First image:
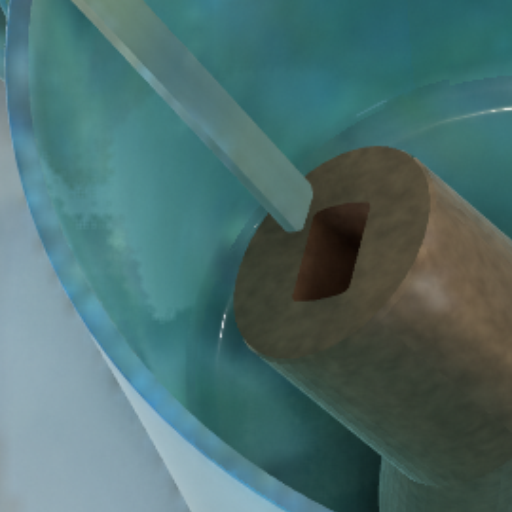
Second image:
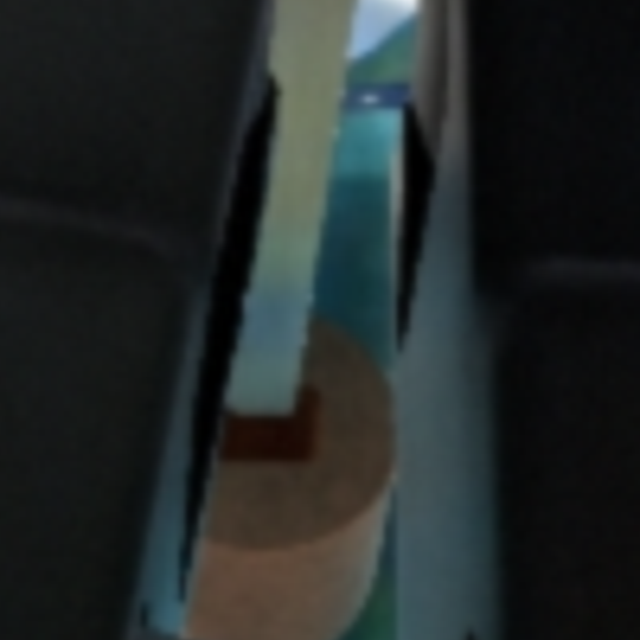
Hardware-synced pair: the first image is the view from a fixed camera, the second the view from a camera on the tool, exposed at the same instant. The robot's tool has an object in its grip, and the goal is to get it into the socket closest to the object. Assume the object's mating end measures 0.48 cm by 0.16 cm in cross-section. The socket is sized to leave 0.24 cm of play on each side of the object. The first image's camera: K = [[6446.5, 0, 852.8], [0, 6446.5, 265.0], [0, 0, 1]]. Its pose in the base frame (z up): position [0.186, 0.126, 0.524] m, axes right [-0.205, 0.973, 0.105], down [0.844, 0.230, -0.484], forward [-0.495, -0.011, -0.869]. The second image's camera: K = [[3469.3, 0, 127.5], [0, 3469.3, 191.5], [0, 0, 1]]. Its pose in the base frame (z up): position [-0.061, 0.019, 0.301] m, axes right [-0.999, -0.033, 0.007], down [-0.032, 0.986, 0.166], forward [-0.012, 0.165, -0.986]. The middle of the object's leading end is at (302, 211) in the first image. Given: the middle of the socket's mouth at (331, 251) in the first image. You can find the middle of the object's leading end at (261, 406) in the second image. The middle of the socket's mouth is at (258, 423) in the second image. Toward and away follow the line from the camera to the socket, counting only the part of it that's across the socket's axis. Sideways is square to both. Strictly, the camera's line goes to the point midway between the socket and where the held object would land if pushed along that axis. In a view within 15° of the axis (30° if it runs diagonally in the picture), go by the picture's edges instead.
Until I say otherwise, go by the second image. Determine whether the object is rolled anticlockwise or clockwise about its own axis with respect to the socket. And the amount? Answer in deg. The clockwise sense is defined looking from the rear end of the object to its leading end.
clockwise, 3°
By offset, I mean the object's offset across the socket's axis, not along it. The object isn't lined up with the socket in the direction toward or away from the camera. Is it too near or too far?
Too near
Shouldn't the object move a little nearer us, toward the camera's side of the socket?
No
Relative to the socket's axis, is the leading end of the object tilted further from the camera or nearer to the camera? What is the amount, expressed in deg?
further, 9°
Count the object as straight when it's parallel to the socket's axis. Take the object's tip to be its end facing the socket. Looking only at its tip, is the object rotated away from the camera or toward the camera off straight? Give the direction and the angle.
Away from the camera, 9°
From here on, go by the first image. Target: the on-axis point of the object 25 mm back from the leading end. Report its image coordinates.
(147, 47)
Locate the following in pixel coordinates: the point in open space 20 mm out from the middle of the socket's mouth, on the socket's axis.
(180, 125)
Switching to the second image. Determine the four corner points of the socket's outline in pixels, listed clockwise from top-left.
(193, 385), (321, 385), (325, 461), (195, 461)
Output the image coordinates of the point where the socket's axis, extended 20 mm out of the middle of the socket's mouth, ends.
(275, 287)
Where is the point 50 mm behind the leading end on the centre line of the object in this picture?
(300, 126)
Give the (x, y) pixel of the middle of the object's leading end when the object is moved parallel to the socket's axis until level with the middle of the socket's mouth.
(256, 445)
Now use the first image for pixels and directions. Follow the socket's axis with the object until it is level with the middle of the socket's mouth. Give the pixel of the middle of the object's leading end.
(347, 250)
